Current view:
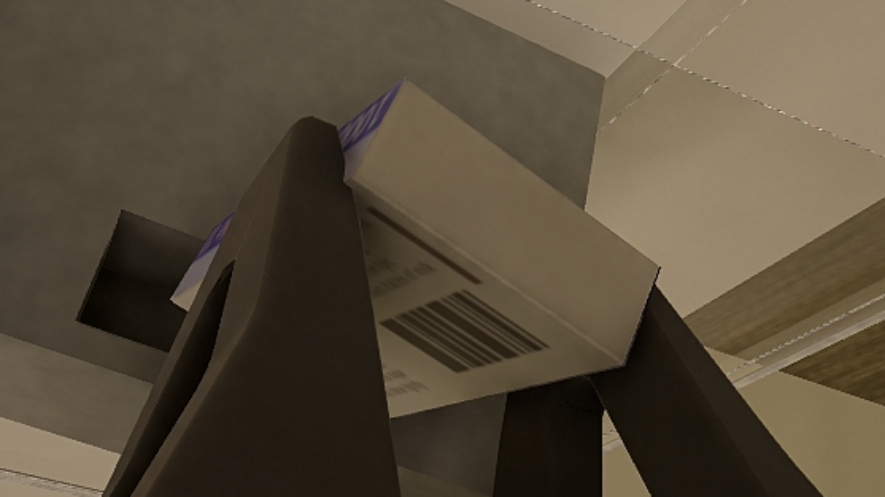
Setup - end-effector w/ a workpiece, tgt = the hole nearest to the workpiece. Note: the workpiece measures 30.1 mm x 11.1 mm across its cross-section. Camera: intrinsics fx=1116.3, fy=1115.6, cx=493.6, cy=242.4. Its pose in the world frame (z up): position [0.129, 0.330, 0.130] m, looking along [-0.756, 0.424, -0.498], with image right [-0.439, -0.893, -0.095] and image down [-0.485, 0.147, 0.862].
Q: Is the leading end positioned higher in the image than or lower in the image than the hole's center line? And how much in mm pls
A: Lower, 2 mm

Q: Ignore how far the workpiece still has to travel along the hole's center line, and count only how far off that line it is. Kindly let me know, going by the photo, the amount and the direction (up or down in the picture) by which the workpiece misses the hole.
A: Down, 2 mm

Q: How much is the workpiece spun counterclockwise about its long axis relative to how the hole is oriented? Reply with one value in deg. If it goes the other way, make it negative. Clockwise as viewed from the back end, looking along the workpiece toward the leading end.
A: -9

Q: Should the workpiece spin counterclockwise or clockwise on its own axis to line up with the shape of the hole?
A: Counterclockwise

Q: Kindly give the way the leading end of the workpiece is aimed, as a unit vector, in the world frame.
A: [-0.51, 0.85, -0.16]

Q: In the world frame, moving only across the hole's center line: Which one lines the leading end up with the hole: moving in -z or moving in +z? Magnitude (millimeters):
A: -z, 1 mm

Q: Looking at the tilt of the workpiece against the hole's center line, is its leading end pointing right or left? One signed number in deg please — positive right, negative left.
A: -6

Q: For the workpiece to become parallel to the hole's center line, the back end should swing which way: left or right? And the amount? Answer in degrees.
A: Left, 6°

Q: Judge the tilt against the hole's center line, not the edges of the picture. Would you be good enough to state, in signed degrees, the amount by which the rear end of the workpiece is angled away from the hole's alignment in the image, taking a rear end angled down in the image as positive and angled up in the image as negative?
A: +10°

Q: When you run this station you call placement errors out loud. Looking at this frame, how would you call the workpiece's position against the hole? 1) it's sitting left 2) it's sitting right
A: 2

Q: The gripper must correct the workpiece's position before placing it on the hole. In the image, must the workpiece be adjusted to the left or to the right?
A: To the left

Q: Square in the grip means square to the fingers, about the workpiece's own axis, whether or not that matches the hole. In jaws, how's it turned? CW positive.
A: +15°

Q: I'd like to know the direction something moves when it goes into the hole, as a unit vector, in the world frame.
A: [-0.62, 0.78, 0.00]

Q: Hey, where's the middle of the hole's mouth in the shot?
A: (236,312)

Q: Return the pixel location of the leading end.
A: (294,327)

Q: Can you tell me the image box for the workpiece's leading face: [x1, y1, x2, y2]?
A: [169, 227, 407, 424]

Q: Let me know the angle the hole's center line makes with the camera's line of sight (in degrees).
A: 26°

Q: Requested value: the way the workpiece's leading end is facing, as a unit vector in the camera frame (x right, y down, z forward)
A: [-0.52, 0.23, 0.82]

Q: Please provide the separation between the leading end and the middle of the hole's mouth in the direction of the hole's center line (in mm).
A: 3 mm

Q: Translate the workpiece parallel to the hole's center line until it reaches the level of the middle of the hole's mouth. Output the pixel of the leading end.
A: (286,337)

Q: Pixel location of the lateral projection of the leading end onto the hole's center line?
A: (242,302)

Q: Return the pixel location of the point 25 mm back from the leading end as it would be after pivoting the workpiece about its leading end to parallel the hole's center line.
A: (359,245)

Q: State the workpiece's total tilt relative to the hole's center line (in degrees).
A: 12°
